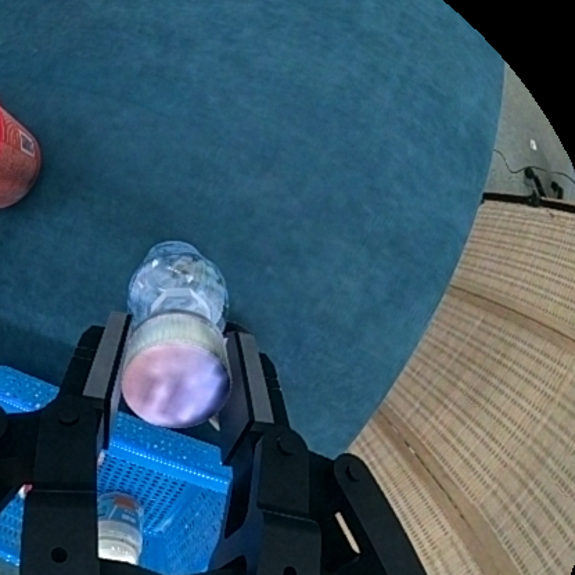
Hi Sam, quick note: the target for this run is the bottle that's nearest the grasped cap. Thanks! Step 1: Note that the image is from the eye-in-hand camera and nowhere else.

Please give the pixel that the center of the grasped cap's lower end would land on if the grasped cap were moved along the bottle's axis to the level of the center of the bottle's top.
x=174, y=324
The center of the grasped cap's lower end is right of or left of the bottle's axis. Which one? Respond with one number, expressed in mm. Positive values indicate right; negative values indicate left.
-2.4
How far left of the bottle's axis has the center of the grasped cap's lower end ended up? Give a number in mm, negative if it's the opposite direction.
2.4
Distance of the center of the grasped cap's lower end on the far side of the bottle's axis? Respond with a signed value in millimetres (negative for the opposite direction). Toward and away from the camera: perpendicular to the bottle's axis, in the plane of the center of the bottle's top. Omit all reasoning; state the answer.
-0.8
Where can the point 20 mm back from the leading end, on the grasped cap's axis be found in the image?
x=176, y=390
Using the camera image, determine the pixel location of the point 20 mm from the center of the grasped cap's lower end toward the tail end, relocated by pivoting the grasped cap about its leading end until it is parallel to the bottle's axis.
x=177, y=380
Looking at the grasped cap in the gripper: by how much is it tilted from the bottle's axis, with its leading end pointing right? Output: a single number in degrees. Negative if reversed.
1.9
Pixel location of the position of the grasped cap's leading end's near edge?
x=171, y=307
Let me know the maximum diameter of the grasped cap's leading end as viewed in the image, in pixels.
98 px
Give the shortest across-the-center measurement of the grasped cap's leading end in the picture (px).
83 px
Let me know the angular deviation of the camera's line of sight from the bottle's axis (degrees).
17.9°
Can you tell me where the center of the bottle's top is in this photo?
x=180, y=325
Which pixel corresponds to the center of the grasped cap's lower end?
x=176, y=352
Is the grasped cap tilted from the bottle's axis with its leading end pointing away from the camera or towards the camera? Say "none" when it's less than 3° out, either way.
towards
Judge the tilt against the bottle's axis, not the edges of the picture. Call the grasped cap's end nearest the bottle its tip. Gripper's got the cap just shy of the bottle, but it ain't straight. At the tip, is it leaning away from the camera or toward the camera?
Toward
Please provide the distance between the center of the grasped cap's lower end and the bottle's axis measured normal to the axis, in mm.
2.6 mm
